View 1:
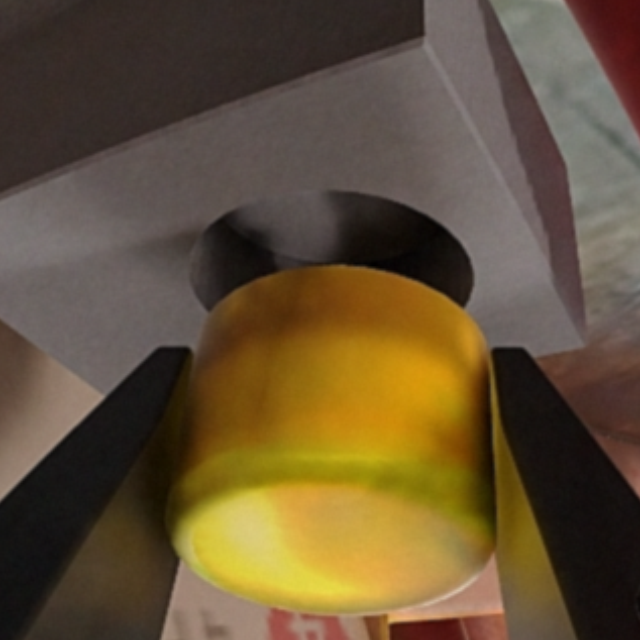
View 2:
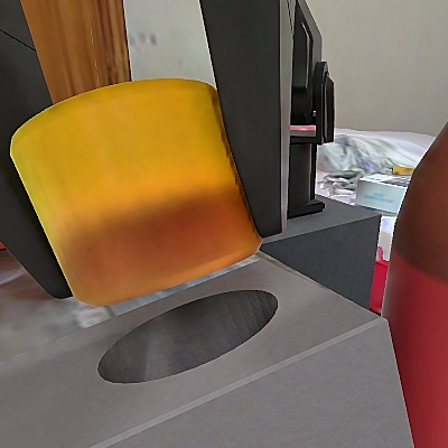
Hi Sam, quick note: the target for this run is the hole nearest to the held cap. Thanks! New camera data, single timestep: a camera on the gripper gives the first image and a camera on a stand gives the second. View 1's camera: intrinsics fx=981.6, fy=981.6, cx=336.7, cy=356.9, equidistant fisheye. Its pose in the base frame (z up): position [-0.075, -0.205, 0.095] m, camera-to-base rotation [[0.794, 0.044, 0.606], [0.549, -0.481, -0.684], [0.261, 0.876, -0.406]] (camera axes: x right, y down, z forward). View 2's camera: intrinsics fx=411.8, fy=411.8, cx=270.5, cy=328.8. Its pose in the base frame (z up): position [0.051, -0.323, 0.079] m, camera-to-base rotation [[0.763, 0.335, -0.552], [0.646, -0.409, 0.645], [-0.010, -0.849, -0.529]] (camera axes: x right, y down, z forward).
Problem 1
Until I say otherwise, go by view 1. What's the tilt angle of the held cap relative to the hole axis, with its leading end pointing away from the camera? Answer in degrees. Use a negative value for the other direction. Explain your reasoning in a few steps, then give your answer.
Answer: If it were straight, the held cap would be seen about 59° from end-on
It's seen about 51° from end-on
Its rear end leans 59 - 51 = 8° towards the camera, so its leading end points away from the camera
So: +8
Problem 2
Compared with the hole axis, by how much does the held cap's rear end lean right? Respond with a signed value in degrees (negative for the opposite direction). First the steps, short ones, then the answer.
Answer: Leading end at [343, 354]
20 mm back along its center line: [332, 503]
If it were straight, that would be at [336, 514]
The difference has a component of 4.2 px left
At about 9.43 px/mm, that's 4.2 / 9.43 = 0.4 mm
Its rear end leans asin(0.4 / 20) = 1° that way, so its leading end points right
So: -1
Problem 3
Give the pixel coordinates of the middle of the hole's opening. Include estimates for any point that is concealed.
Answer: [330, 283]
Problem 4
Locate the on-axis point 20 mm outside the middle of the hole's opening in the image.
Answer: [323, 429]
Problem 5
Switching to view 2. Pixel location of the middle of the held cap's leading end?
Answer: [177, 276]
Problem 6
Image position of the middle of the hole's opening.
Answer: [189, 329]
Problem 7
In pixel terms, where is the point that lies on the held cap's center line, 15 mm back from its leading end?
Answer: [146, 191]
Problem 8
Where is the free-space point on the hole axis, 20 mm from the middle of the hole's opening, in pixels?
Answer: [145, 226]
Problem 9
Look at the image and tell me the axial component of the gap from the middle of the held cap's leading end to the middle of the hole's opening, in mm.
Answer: 10.2
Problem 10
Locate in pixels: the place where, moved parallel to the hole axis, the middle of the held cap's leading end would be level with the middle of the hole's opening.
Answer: [198, 326]
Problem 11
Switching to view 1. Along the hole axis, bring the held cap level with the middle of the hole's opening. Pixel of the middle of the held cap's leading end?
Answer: [346, 282]
